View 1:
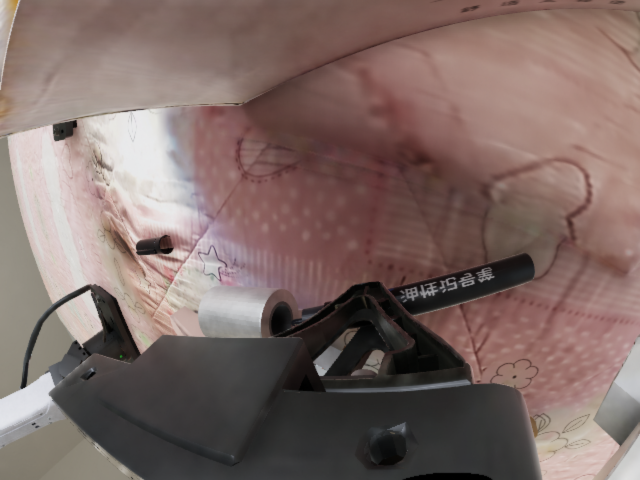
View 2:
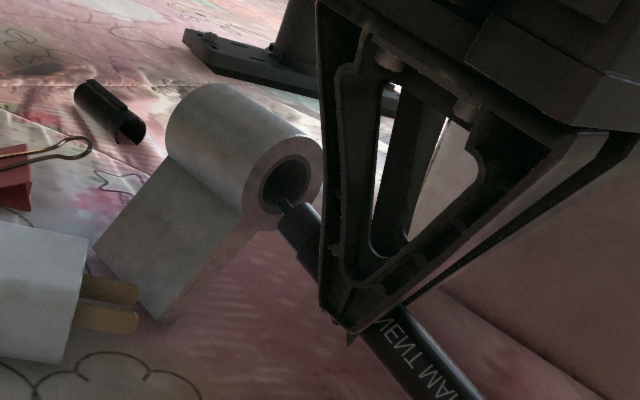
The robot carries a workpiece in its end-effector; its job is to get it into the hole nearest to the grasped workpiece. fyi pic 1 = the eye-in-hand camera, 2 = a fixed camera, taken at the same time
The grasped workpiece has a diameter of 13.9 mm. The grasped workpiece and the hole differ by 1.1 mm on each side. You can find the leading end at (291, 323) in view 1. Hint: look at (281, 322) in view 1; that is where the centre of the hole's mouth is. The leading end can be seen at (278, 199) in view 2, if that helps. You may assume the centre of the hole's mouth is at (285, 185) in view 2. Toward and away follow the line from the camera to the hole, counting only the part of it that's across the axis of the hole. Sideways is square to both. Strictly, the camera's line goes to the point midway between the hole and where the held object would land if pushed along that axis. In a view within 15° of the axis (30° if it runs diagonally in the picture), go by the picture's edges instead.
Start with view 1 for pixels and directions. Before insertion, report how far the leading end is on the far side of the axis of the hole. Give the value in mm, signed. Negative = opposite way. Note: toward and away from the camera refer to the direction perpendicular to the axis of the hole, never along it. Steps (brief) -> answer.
View 1: leading end at (291, 323), hole at (281, 322)
View 2: leading end at (278, 199), hole at (285, 185)
Let g be the gap along the axis, d the offset away from view 1's camera, and s the offset downward in view 1
s ≈ 0.0 mm
In view 1 it looks 4.3 mm out along the axis: 0.83 g + 0.56 d = 4.3
In view 2 it looks 4.4 mm across the axis (down is positive): 0.96 d - 0.27 s = 4.4
Solving: g = 2.1 mm, d = 4.6 mm
So: 4.6

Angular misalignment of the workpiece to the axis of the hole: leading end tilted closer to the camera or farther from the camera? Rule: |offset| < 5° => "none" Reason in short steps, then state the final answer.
If it were straight, the workpiece would be seen about 58° from end-on
It's seen about 67° from end-on
Its rear end leans 67 - 58 = 9° farther from the camera, so its leading end points closer to the camera
So: closer

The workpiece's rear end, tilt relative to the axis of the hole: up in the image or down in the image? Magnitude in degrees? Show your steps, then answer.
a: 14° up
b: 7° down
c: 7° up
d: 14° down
Leading end at (291, 323)
50 mm back along its center line: (400, 302)
If it were straight, that would be at (400, 330)
The difference has a component of 29.6 px up in the image
At about 2.45 px/mm, that's 29.6 / 2.45 = 12.1 mm
Its rear end leans asin(12.1 / 50) = 14° that way, so its leading end points down in the image
So: a
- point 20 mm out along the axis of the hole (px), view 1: (321, 326)
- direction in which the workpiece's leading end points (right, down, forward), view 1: [-0.94, 0.24, 0.24]
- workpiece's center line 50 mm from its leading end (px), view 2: (392, 334)
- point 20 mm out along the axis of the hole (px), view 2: (331, 218)
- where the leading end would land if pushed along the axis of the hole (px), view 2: (274, 195)
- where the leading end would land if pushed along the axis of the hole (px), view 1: (287, 323)

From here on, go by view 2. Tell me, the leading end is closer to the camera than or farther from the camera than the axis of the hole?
closer
